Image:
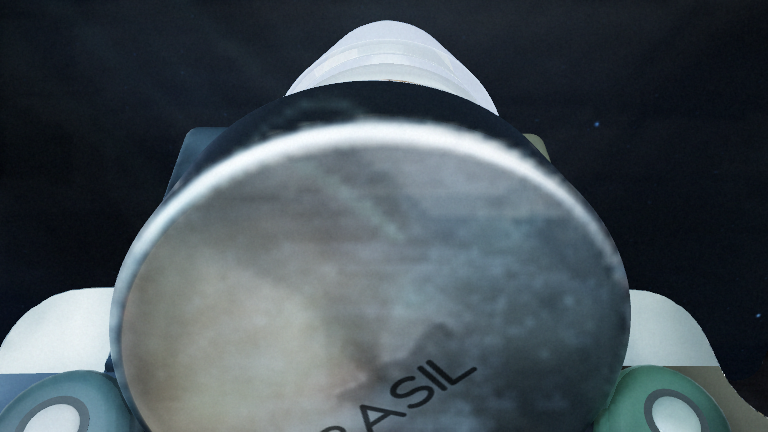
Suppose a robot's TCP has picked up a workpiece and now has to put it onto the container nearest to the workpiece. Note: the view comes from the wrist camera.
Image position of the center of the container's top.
(386, 191)

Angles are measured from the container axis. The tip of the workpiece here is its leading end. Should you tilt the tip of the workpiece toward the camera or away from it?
away

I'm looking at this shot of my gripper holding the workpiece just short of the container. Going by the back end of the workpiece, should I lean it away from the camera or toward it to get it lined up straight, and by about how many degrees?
Toward the camera, 3°

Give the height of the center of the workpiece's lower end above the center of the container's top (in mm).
25.8 mm

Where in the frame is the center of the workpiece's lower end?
(372, 282)

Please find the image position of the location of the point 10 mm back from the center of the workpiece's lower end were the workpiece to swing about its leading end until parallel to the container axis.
(369, 341)

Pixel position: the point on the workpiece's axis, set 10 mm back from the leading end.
(375, 346)

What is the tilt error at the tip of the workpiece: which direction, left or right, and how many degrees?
Left, 3°

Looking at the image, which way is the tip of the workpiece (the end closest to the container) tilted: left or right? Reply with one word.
left

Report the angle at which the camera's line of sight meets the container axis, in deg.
21 degrees

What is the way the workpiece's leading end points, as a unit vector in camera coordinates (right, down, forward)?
[-0.05, -0.46, 0.89]

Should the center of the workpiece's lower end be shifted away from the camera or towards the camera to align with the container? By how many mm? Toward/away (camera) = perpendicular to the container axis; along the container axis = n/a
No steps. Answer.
Towards, 0.7 mm

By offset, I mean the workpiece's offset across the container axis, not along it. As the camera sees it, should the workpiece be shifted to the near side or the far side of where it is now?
the near side

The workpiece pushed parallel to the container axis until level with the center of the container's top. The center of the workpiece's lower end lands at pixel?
(376, 195)
